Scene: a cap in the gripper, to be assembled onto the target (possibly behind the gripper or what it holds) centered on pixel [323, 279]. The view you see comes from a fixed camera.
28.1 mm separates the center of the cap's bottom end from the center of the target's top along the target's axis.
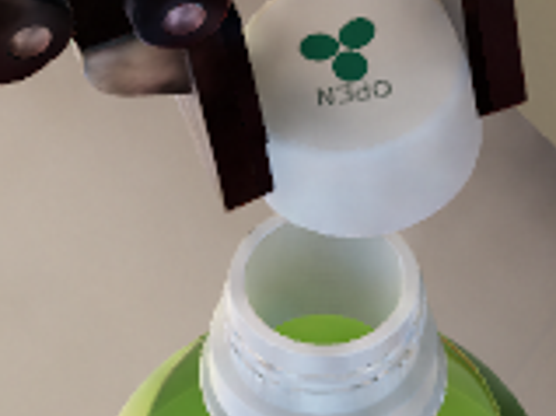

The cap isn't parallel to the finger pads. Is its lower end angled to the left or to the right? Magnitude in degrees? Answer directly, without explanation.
0°
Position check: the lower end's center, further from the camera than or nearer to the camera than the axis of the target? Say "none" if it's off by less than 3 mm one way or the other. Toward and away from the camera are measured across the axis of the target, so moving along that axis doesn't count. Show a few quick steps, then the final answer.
Lower end at (363, 143), target at (323, 279)
Gap along the axis ≈ 28.1 mm
Pushed straight on, it lands at (361, 276)
Its miss has a component of 2.6 px further from the camera
Scale that way ≈ 6.23 px/mm
Offset = 2.6 / 6.23 = 0.4 mm
Answer: none
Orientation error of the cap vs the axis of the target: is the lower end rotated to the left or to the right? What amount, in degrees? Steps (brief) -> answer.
Lower end at (363, 143)
10 mm back along its center line: (355, 96)
If it were straight, that would be at (364, 94)
The difference has a component of 9.3 px to the left
At about 8.09 px/mm, that's 9.3 / 8.09 = 1.1 mm
Its upper end leans asin(1.1 / 10) = 6° that way, so its lower end points to the right
Answer: 6° right
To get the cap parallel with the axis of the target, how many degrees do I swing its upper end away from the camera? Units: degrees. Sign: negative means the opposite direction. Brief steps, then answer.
Lower end at (363, 143)
10 mm back along its center line: (355, 96)
If it were straight, that would be at (364, 94)
The difference has a component of 2.3 px nearer to the camera
At about 6.36 px/mm, that's 2.3 / 6.36 = 0.4 mm
Its upper end leans asin(0.4 / 10) = 2° that way, so its lower end points further from the camera
Answer: 2
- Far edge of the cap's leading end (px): (364, 47)
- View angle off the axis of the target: 36°
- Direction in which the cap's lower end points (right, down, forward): [0.14, 0.52, 0.84]
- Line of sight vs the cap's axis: 36°
